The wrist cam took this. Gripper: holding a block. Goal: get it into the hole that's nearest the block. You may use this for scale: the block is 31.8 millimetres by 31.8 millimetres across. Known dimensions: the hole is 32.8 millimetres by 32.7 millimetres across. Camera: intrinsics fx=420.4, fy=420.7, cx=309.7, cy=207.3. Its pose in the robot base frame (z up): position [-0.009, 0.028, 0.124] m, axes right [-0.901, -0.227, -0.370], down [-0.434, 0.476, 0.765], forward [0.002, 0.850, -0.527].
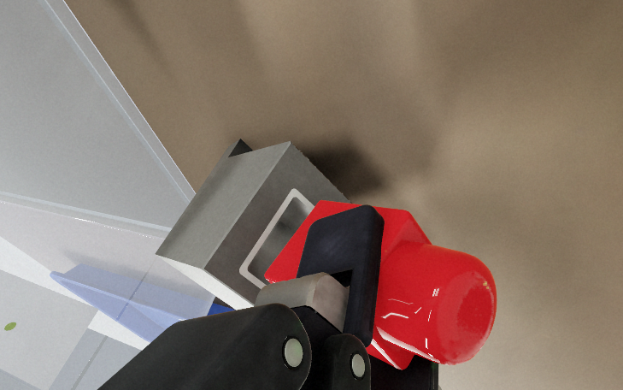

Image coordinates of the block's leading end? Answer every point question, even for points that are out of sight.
(320, 265)
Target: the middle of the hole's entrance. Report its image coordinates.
(301, 256)
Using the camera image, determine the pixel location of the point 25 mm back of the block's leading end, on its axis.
(373, 282)
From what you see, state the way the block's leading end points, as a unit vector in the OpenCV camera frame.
[-0.60, -0.09, 0.80]
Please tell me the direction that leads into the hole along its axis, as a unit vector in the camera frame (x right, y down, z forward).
[-0.56, 0.01, 0.83]
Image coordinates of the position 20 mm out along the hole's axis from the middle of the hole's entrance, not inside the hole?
(334, 261)
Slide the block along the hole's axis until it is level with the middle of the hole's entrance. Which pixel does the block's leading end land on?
(292, 260)
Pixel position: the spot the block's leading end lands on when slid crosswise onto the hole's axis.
(329, 261)
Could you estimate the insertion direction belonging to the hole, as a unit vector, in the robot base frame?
[0.51, 0.83, -0.22]
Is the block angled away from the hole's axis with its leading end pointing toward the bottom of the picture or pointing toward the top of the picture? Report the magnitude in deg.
up, 5 degrees
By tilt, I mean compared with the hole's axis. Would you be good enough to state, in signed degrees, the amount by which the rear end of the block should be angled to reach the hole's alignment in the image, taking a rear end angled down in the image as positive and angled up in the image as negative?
-5°
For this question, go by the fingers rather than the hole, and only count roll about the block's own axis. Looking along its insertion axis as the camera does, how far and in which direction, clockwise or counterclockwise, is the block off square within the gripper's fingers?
It's 2° clockwise off square in the fingers.
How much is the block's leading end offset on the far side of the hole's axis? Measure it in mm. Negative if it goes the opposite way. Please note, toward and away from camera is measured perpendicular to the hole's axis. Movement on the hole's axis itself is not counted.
-3.7
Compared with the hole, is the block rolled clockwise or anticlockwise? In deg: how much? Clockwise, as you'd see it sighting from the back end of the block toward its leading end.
clockwise, 4 degrees
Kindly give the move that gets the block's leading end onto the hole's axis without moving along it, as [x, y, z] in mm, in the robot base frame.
[-2.5, 0.7, -3.2]
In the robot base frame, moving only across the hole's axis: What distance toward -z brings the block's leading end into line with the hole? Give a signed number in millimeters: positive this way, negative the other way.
3.2
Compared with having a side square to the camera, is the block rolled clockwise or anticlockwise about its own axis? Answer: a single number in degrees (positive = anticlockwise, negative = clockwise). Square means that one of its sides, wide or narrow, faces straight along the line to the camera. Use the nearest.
-23
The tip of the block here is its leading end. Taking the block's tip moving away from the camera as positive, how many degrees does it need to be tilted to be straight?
4°
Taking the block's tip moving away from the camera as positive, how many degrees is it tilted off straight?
-4°
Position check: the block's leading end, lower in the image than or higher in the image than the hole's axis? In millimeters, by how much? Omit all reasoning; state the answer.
lower, 1.8 mm
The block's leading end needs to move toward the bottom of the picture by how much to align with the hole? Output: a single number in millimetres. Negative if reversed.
-1.8
